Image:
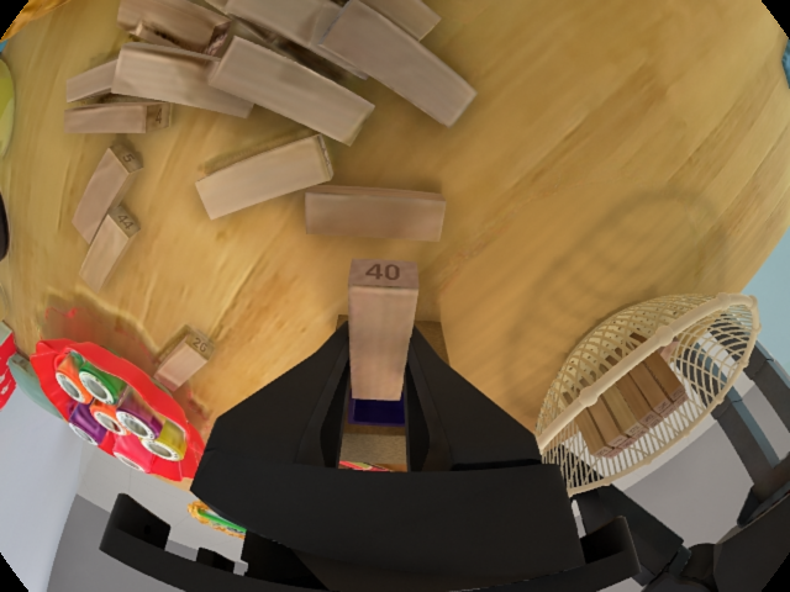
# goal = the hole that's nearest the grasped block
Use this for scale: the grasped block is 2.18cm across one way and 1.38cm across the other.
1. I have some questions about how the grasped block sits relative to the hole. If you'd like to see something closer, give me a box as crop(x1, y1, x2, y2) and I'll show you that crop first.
crop(220, 220, 450, 450)
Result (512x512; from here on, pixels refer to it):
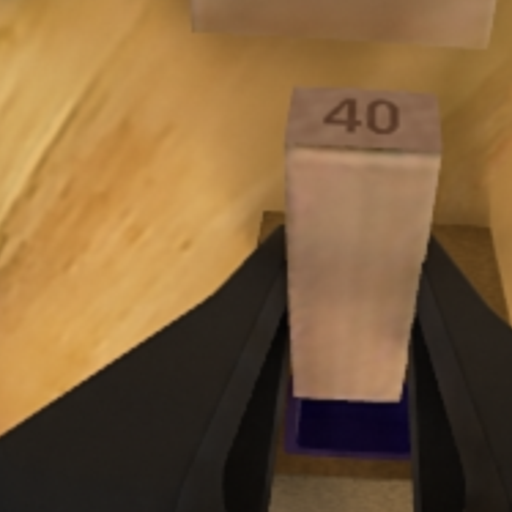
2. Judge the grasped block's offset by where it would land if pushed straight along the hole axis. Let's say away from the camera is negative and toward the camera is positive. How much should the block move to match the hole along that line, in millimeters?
+6 mm
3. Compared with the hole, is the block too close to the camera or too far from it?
Too far
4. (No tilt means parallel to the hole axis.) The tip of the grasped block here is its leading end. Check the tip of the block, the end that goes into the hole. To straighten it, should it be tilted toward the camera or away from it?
Toward the camera
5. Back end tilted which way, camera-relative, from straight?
Toward the camera.
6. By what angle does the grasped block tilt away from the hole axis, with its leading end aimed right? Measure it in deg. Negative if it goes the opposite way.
+1
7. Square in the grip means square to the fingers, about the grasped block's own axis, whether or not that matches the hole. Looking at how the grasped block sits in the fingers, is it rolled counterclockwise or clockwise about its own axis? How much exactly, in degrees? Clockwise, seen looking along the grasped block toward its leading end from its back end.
counterclockwise, 1°
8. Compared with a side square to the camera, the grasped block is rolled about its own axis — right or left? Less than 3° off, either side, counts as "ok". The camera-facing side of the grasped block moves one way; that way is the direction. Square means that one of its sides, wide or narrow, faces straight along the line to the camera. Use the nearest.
ok
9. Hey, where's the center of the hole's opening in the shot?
(359, 416)
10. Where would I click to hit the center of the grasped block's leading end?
(347, 372)
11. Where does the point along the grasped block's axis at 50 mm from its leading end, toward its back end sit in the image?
(358, 199)
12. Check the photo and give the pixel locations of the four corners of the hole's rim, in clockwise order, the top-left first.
(299, 379), (419, 386), (423, 454), (294, 448)
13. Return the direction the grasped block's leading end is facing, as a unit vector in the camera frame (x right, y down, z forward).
[-0.08, 0.75, 0.66]
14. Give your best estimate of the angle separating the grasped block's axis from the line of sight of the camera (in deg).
32°
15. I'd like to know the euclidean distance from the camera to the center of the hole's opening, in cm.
15.2 cm
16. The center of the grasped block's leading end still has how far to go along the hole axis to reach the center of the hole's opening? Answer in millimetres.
7 mm
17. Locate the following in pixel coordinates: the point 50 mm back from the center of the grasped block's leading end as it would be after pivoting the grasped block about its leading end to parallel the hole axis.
(370, 173)
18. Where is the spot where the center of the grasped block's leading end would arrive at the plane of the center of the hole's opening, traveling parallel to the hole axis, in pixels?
(345, 392)
